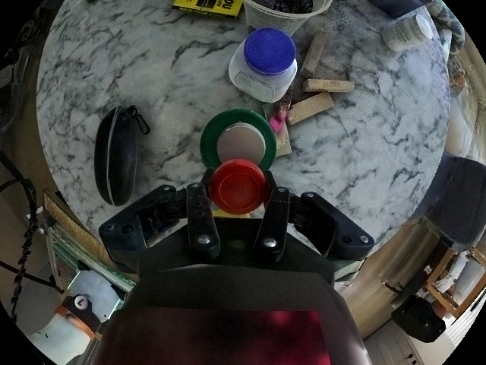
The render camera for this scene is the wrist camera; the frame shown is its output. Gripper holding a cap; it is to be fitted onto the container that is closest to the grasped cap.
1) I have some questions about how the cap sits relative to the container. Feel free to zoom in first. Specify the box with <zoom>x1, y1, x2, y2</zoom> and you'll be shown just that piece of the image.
<zoom>180, 110, 330, 260</zoom>
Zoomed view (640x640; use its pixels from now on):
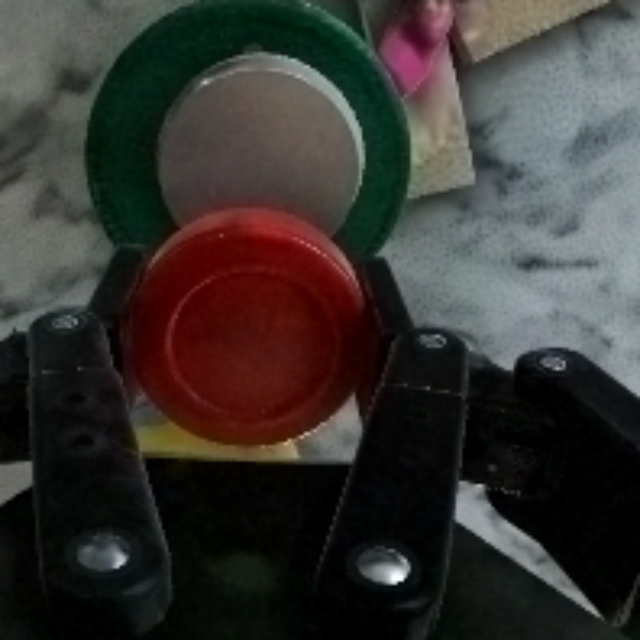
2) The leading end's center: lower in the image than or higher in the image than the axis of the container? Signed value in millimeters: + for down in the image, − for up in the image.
+27.0
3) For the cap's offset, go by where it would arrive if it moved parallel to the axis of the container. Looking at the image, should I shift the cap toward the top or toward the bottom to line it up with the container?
Shift it toward the top of the image.
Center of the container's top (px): [259, 170]
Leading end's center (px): [249, 316]
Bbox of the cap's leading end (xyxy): [137, 208, 361, 413]
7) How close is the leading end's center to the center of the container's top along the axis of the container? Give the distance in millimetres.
Hard to tell from nearly end-on: about 2 to 19 mm. A side view would help.
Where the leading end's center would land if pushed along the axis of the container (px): [250, 302]
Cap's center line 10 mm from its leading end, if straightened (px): [248, 334]
